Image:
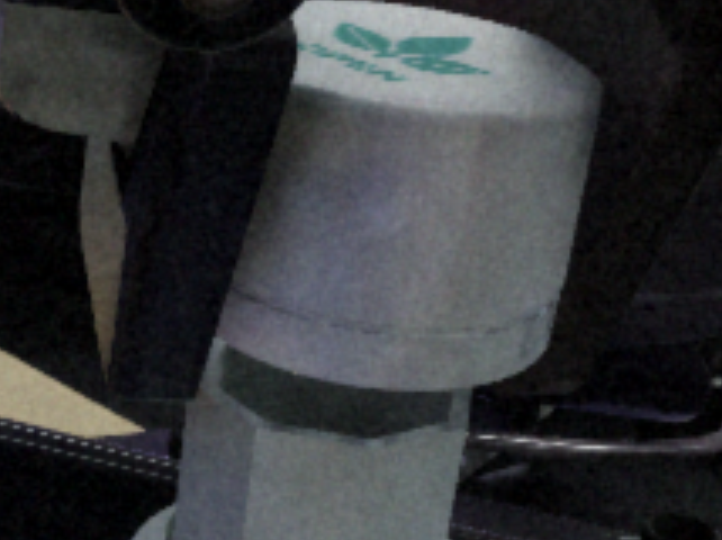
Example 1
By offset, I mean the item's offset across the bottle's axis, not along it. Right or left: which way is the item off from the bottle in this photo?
It's off to the right.

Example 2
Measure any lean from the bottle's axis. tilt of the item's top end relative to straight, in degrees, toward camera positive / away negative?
+2°

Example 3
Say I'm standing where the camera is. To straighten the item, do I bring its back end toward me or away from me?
Away

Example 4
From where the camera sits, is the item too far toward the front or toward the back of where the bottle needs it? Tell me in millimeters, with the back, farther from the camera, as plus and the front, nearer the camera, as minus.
-2.4 mm
